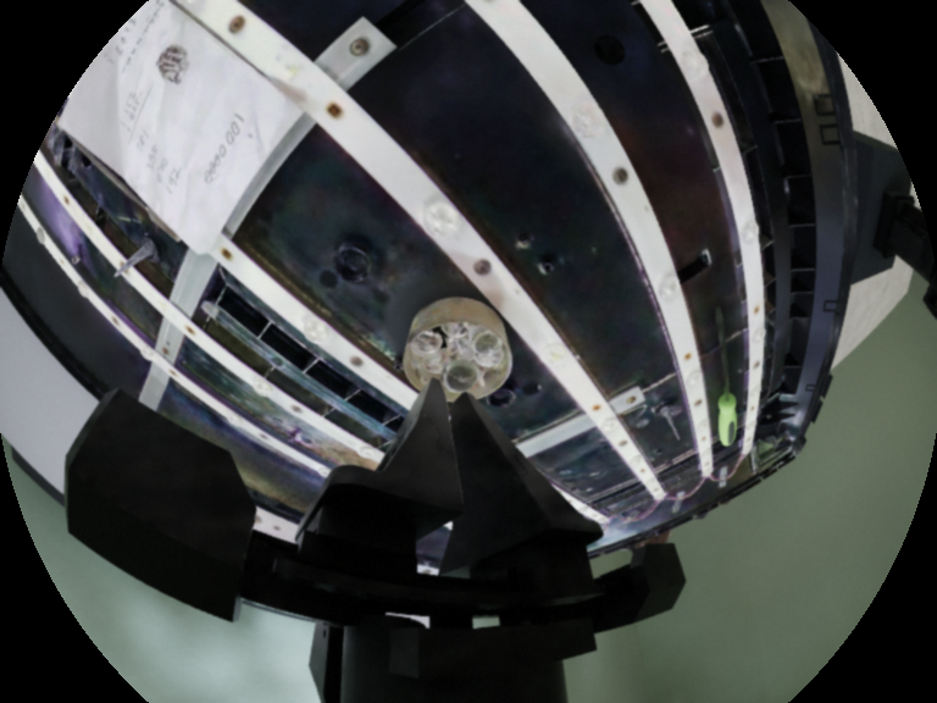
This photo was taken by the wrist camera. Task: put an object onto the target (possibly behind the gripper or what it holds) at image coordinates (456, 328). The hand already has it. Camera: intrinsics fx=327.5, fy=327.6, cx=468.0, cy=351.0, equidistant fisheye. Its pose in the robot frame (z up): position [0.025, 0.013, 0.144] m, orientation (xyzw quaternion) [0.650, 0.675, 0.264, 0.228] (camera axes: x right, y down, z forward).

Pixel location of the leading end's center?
(459, 375)

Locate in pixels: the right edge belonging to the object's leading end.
(478, 373)

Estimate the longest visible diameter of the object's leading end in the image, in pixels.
38

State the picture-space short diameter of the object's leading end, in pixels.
31

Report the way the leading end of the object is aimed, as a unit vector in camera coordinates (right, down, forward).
[-0.17, -0.48, 0.86]

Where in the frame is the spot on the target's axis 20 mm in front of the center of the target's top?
(457, 355)

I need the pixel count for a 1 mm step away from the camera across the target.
1.7

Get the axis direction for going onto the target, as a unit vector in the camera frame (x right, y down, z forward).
[-0.03, -0.65, 0.76]

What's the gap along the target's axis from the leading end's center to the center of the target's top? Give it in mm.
32.0 mm

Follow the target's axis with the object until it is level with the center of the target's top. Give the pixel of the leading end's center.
(458, 328)

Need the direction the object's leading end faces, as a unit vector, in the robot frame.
[0.20, -0.13, -0.97]

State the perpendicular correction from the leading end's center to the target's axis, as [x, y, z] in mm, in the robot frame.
[0.0, -0.9, 0.0]

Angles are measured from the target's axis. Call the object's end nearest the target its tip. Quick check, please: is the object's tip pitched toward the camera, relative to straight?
No

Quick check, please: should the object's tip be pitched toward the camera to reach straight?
Yes

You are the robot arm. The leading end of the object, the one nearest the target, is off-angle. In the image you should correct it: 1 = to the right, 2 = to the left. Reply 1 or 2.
1

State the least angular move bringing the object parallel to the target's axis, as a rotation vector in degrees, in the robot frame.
[7, 12, 0]

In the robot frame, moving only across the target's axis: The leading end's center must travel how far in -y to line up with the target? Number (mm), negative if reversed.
+0.9
